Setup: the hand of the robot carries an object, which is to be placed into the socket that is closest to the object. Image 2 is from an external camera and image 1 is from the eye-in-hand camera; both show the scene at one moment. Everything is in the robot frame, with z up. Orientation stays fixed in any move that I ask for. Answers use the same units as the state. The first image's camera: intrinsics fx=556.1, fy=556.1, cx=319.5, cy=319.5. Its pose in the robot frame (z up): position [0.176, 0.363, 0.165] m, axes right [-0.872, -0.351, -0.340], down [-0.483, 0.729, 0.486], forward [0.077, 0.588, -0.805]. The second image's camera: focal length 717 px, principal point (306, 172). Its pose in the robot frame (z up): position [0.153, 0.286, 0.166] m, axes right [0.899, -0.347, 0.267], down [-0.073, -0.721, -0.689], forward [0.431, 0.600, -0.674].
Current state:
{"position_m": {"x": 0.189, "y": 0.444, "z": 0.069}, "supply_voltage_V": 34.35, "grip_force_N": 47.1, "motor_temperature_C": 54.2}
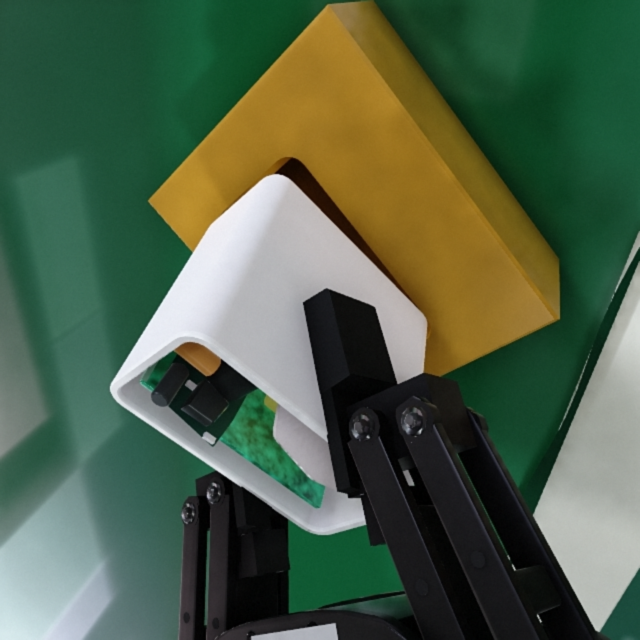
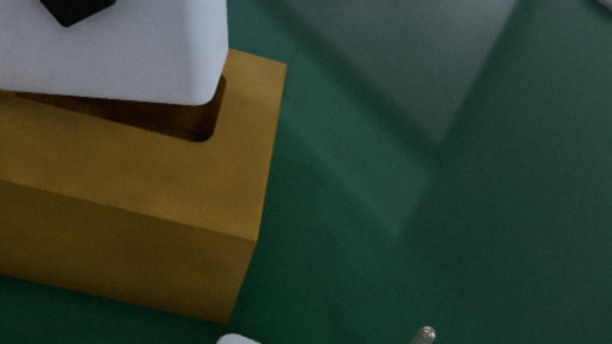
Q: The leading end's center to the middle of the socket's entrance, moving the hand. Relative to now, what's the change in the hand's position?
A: {"x": 0.001, "y": 0.004, "z": -0.007}
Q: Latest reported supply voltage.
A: 34.35 V
